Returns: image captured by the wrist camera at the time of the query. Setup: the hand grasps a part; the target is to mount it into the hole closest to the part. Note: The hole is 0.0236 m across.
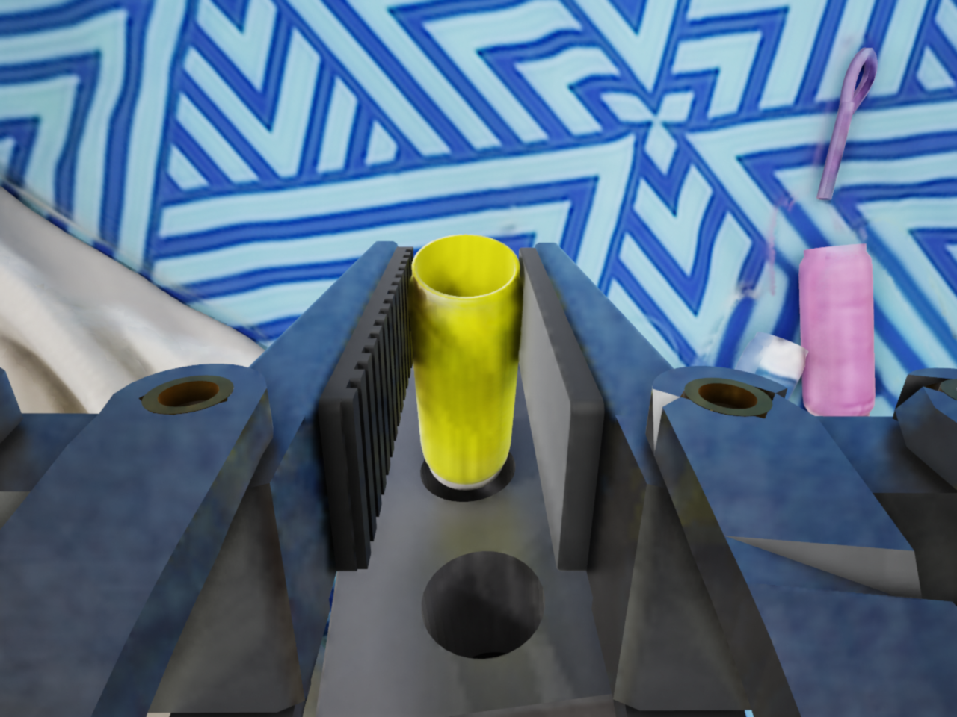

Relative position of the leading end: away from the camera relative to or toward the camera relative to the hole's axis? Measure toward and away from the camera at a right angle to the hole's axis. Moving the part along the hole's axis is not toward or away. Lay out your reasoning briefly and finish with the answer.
Leading end at [465, 457], hole at [467, 467]
Gap along the axis ≈ 5.0 mm
Pushed straight in, it lands at [467, 473]
Its miss has a component of 5.3 px toward the camera
Scale that way ≈ 2.69 px/mm
Offset = 5.3 / 2.69 = 2.0 mm
Answer: Toward
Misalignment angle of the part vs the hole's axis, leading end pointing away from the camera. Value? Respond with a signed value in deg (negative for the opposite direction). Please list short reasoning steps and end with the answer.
If it were straight, the part would be seen about 51° from end-on
It's seen about 34° from end-on
Its tail end leans 51 - 34 = 17° toward the camera, so its leading end points away from the camera
Answer: 17
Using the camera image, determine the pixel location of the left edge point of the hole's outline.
[420, 473]
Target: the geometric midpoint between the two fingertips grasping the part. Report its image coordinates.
[466, 300]
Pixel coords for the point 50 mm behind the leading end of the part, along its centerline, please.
[465, 297]
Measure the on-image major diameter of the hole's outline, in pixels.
95 px
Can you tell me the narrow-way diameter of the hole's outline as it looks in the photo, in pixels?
63 px
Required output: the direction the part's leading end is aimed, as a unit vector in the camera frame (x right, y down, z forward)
[-0.02, 0.69, 0.72]
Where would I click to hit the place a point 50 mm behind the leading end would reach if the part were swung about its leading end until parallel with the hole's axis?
[444, 260]
